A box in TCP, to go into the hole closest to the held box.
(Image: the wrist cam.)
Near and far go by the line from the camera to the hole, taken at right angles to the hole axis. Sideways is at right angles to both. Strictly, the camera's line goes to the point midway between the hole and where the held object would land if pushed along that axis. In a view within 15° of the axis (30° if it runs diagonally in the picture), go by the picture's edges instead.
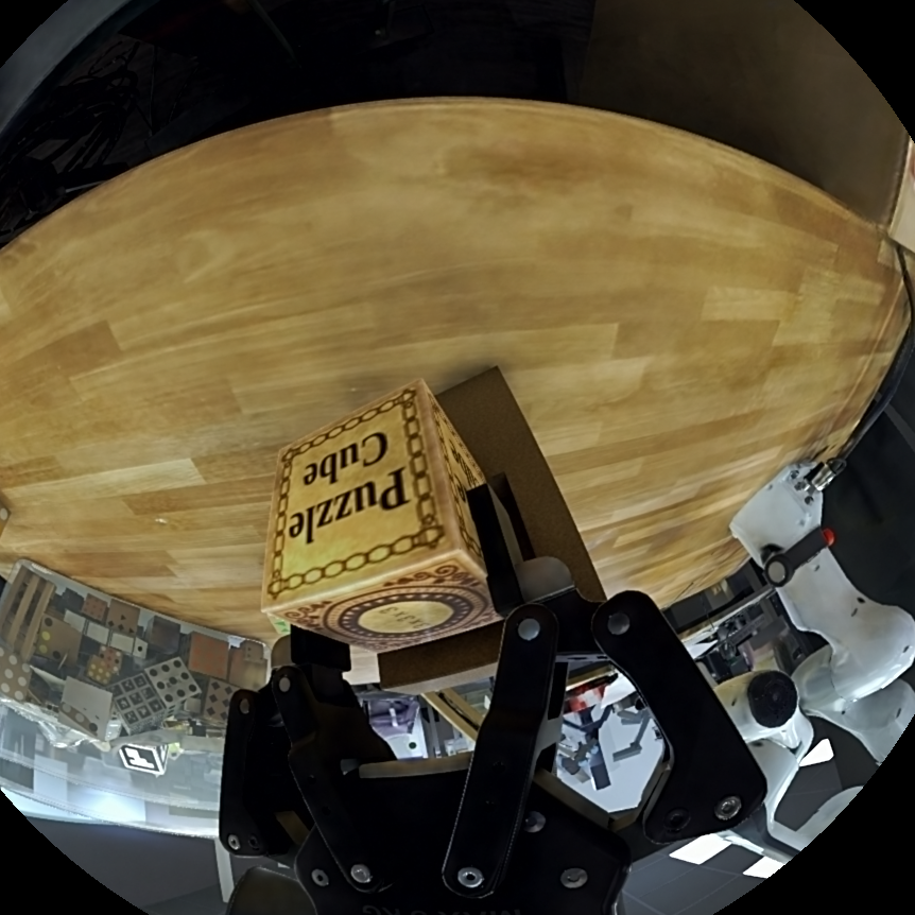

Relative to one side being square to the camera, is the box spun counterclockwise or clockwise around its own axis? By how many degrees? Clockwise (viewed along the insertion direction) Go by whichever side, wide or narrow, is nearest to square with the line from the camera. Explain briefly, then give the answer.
Across its leading end, its midline runs from x=369, y=583 to x=503, y=536
Square to the camera, that would run from x=385, y=619 to x=479, y=505
So it's rolled about 36° clockwise
Answer: clockwise, 36°
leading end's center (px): x=433, y=563
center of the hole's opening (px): x=456, y=557
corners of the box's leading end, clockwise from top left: x=365, y=523, x=484, y=475, x=525, y=611, x=376, y=653
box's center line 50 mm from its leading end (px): x=358, y=501
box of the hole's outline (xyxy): [386, 471, 551, 649]
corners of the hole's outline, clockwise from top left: x=386, y=521, x=504, y=471, x=551, y=601, x=401, y=649
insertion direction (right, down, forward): [0.44, 0.62, 0.65]
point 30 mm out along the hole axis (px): x=423, y=526
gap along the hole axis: 10.7 mm
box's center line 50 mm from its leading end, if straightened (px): x=358, y=499
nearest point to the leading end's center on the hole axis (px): x=446, y=547
